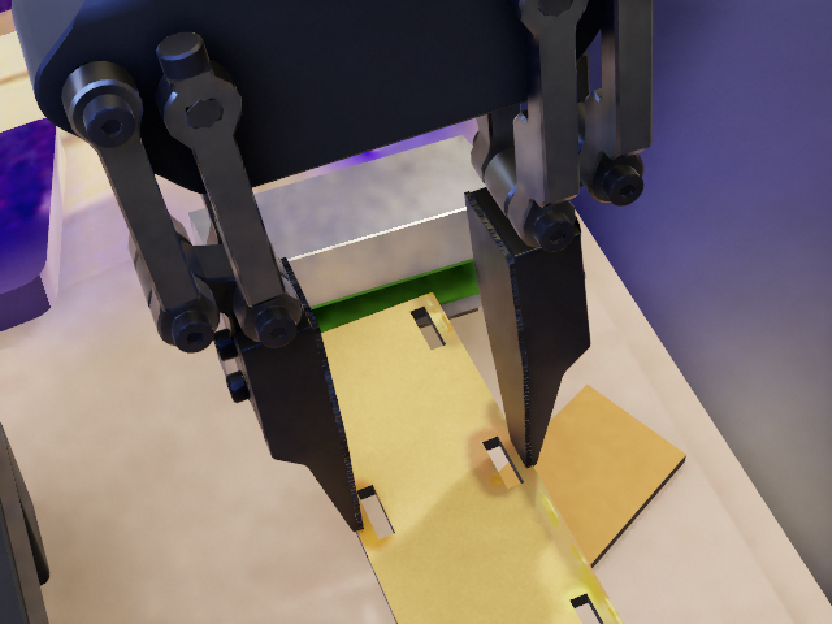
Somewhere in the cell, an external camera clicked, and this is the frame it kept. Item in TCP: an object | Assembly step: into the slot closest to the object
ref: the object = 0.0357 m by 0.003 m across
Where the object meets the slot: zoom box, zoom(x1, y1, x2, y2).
zoom(70, 124, 570, 624)
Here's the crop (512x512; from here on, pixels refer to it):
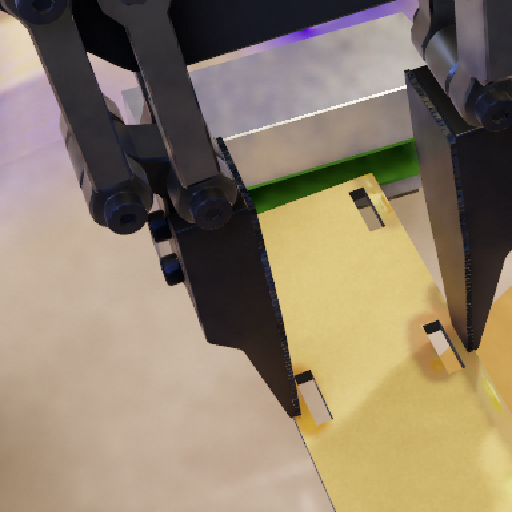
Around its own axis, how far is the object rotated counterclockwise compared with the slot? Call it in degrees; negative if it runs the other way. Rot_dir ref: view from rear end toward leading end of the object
4.0
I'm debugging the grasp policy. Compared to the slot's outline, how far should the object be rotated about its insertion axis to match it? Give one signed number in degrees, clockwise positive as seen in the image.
4.0°
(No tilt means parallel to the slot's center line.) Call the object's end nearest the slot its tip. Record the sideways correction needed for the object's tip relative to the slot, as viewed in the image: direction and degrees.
Right, 3.7°
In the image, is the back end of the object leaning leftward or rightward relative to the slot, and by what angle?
Rightward, 3.7°
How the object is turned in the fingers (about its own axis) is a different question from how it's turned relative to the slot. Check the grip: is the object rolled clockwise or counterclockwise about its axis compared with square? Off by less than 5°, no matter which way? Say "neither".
neither
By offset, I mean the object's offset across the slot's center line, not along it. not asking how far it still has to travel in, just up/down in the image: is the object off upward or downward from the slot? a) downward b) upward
a
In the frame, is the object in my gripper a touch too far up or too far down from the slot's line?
down
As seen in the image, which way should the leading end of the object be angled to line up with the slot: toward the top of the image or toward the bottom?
bottom
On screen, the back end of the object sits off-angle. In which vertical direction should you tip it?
Up
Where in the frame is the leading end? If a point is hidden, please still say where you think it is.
(293, 207)
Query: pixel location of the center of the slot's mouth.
(330, 182)
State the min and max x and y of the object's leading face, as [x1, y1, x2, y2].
[211, 172, 373, 241]
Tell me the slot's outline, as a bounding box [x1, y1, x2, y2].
[235, 140, 422, 224]
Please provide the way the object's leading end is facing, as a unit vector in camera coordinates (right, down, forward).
[-0.34, -0.61, 0.72]
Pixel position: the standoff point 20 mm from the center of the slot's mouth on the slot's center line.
(357, 222)
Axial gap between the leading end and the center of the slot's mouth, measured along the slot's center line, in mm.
3.3 mm
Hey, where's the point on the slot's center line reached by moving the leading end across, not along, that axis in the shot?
(334, 188)
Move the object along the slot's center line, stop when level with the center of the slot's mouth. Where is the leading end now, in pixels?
(289, 200)
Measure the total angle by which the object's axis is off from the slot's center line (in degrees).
14.5°
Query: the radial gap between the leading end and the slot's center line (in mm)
9.4 mm
